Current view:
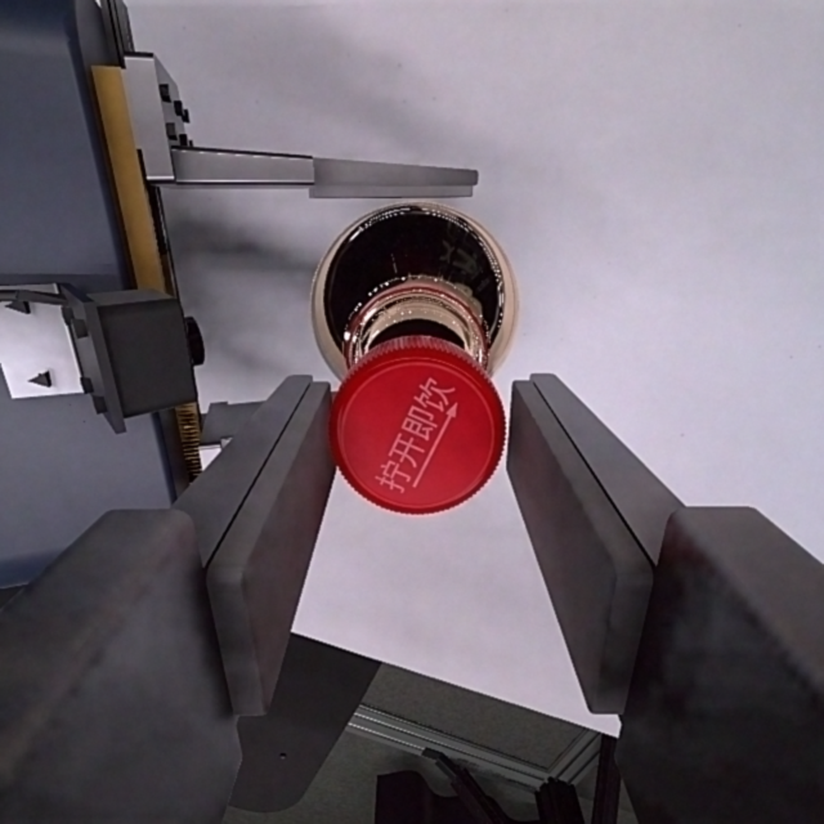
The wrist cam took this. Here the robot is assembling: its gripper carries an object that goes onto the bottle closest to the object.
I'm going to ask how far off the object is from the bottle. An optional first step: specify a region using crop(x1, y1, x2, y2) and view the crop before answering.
crop(200, 220, 550, 570)
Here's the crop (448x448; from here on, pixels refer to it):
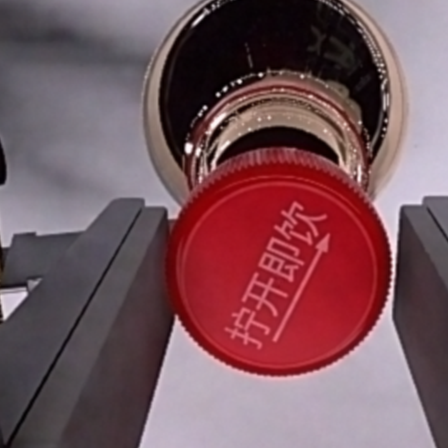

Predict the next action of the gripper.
Tilt the object's back end 6 degrees farther from the camera, pivoting on its leading end. Shift the object 6.0 mm closer to the camera. Then guide it straight on.

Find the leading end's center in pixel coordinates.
(277, 250)

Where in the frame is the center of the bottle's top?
(278, 198)

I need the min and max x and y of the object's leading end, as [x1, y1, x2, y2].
[175, 147, 380, 344]

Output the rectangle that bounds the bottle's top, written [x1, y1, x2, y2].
[195, 115, 363, 274]

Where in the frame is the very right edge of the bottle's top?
(363, 195)

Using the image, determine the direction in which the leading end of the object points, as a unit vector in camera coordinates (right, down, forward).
[0.00, -0.28, 0.96]

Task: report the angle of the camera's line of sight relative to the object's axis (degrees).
17 degrees

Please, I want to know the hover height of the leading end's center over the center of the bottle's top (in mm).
5.6 mm

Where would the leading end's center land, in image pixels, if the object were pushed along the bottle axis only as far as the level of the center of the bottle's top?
(277, 235)

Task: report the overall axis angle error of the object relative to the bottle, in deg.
6 degrees
